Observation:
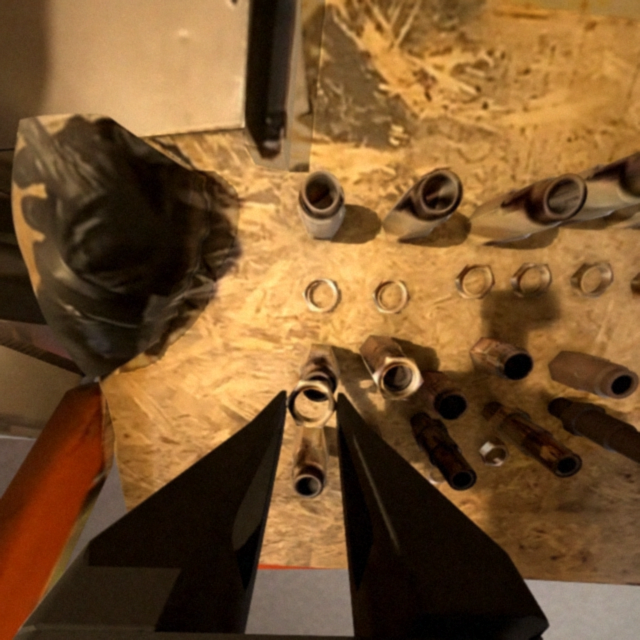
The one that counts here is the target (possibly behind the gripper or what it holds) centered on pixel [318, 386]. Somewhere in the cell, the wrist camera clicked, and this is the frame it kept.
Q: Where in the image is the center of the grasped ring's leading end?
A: (311, 402)
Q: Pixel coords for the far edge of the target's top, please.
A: (317, 402)
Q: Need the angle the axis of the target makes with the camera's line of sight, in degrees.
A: 30 degrees
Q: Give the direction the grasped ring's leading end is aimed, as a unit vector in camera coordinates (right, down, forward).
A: [-0.01, -0.09, 1.00]
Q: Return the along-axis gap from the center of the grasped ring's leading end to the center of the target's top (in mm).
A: 8.8 mm
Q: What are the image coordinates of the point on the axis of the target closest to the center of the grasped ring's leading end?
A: (318, 394)
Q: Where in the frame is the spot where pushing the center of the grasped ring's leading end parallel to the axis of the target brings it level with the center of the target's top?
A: (312, 393)
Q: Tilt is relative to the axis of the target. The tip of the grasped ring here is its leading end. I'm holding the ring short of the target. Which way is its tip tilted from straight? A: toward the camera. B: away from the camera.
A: B
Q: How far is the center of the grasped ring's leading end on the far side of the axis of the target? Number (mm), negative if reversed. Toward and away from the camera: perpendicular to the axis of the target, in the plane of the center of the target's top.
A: 4.7
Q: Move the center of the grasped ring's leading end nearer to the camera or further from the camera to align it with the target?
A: nearer
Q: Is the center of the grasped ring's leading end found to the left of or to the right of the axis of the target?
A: left
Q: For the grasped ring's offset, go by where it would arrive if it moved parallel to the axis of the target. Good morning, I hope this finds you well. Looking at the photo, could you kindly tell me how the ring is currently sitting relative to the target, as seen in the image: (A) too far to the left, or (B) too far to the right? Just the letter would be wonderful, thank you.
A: A
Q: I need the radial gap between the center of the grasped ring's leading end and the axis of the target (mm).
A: 5.9 mm
